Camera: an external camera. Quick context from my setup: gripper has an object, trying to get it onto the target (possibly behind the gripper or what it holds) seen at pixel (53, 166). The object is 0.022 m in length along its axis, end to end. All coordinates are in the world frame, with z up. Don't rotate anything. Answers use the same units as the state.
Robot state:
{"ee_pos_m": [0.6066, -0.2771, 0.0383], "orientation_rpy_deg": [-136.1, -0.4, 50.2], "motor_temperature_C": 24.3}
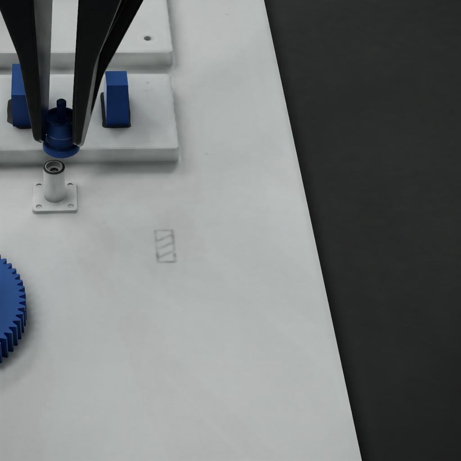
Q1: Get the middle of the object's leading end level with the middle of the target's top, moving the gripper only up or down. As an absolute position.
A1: [0.6066, -0.2771, 0.0313]
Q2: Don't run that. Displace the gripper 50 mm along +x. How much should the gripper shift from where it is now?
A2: [0.0500, 0.0000, 0.0000]
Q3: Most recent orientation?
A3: [-136.1, -0.4, 50.2]
